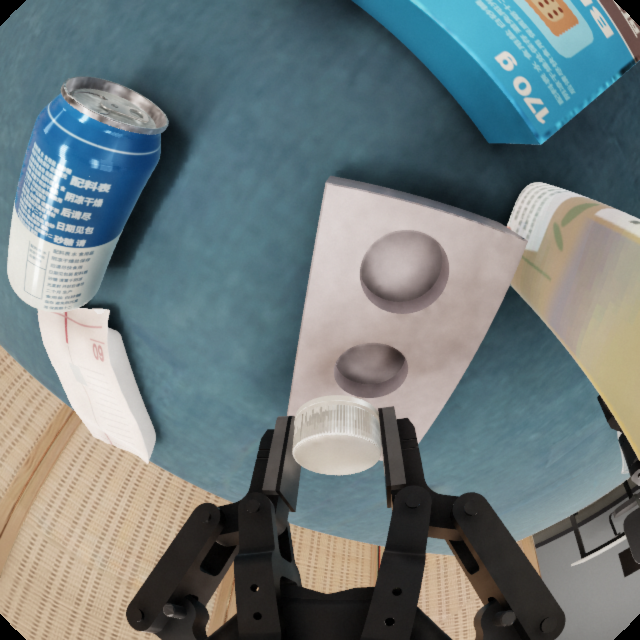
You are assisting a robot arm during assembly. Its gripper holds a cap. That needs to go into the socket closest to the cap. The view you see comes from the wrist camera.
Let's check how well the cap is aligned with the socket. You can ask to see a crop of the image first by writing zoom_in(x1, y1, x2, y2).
zoom_in(230, 260, 480, 510)
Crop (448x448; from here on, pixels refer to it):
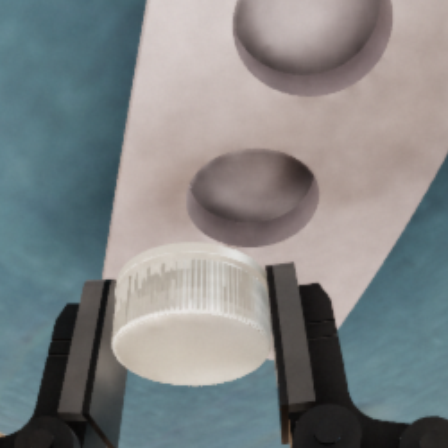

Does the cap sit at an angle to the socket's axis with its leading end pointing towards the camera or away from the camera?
Towards

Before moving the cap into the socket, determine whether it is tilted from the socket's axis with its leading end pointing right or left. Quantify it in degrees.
Left, 1.6 deg

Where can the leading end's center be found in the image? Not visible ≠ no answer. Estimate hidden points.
[192, 290]

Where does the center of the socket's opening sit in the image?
[252, 202]

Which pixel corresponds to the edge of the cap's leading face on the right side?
[269, 287]

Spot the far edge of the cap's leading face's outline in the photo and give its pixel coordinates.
[195, 329]

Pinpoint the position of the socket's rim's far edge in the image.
[250, 247]

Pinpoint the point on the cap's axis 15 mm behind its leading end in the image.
[191, 343]

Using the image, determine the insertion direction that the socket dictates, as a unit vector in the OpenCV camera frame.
[0.09, -0.54, 0.84]

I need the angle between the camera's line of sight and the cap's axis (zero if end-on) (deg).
54.8 deg

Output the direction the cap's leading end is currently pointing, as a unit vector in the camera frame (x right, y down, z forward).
[0.06, -0.58, 0.81]

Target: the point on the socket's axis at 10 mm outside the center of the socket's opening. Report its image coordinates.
[254, 227]

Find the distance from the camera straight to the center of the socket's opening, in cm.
15.1 cm

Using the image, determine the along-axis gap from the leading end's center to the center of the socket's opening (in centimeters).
3.04 cm

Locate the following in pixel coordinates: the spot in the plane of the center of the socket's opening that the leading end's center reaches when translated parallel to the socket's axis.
[197, 205]
